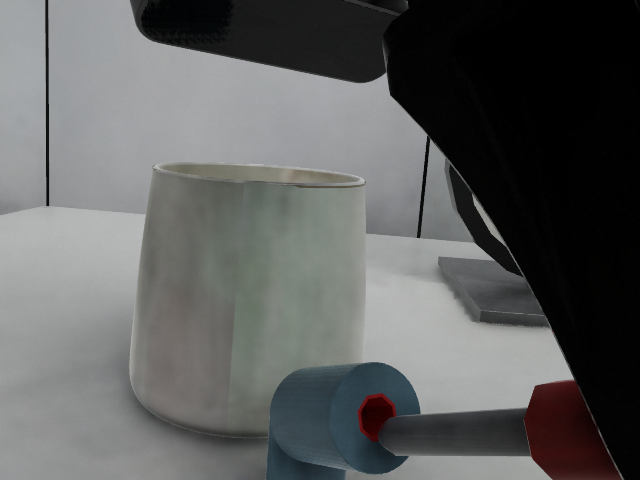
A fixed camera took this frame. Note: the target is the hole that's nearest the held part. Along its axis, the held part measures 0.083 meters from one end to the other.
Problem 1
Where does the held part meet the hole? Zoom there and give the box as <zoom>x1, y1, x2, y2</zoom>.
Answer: <zoom>290, 280, 490, 480</zoom>
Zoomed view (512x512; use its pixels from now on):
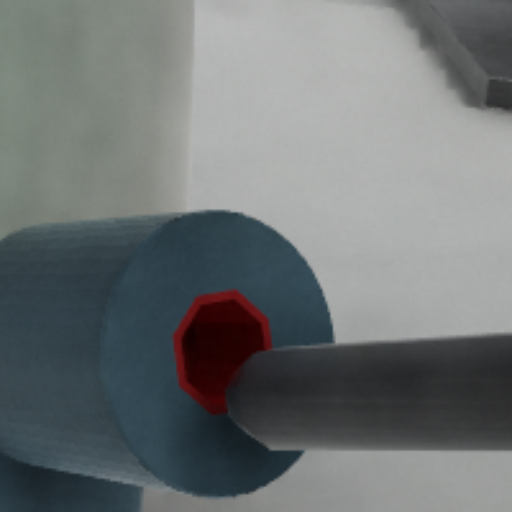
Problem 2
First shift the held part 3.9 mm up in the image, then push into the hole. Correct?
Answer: Not yet. Swing the held part's tail end 4° down in the image and 7° toward the camera, pivoting on its leading end. Then make that move, and guide it straight in.
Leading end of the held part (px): (245, 398)
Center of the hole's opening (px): (224, 351)
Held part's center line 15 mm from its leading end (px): (368, 394)
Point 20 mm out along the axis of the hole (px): (362, 358)
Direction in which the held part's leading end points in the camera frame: [-0.58, 0.25, 0.77]
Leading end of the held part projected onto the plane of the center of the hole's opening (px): (220, 396)
